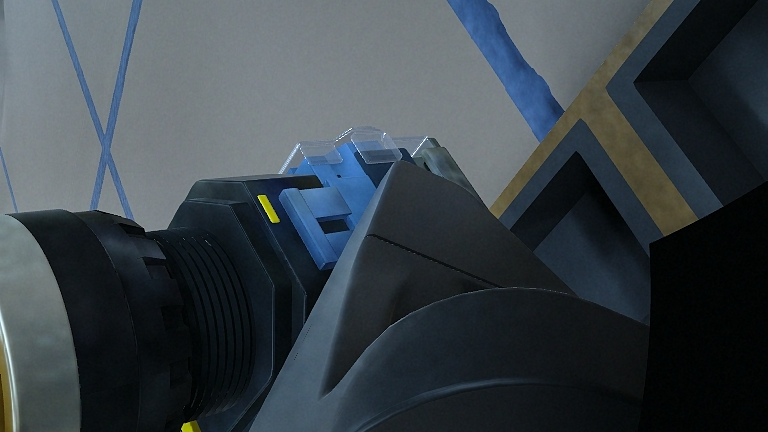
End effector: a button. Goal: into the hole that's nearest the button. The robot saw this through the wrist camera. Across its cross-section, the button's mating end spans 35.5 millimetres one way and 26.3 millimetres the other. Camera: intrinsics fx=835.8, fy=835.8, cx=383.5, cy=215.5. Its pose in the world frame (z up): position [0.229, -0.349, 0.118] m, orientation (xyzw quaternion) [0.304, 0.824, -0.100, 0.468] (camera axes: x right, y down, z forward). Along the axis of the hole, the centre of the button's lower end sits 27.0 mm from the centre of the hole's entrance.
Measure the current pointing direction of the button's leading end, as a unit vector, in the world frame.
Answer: [0.16, -0.09, -0.98]
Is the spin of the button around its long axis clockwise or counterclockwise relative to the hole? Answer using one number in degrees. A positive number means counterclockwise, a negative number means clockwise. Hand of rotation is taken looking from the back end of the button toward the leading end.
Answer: 0.8
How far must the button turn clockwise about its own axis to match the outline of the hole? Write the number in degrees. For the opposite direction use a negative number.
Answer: 0.8
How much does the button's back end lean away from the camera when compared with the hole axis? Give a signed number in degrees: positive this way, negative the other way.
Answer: -10.4
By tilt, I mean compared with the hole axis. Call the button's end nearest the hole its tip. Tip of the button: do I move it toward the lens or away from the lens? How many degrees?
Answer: Toward the lens, 10.4°
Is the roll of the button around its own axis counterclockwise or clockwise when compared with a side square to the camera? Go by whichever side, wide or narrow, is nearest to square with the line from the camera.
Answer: Counterclockwise
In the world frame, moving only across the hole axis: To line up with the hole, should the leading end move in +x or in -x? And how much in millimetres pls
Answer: +x, 3.2 mm
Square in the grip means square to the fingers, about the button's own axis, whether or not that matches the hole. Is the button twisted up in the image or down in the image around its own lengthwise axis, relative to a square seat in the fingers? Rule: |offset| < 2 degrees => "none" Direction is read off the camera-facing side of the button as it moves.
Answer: Down
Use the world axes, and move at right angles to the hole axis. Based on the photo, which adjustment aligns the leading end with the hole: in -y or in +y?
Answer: +y
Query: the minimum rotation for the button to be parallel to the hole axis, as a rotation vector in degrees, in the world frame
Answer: [5, 9, 0]
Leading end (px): x=421, y=270
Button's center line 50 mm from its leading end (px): x=101, y=337
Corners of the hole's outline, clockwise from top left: x=576, y=149, x=673, y=293, x=543, y=403, x=472, y=274
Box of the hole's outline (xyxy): [472, 149, 673, 403]
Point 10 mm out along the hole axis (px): x=513, y=292
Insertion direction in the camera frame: [0.83, -0.12, 0.54]
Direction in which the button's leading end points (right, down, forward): [0.72, -0.10, 0.69]
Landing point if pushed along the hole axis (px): x=552, y=245
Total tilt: 10.5 degrees
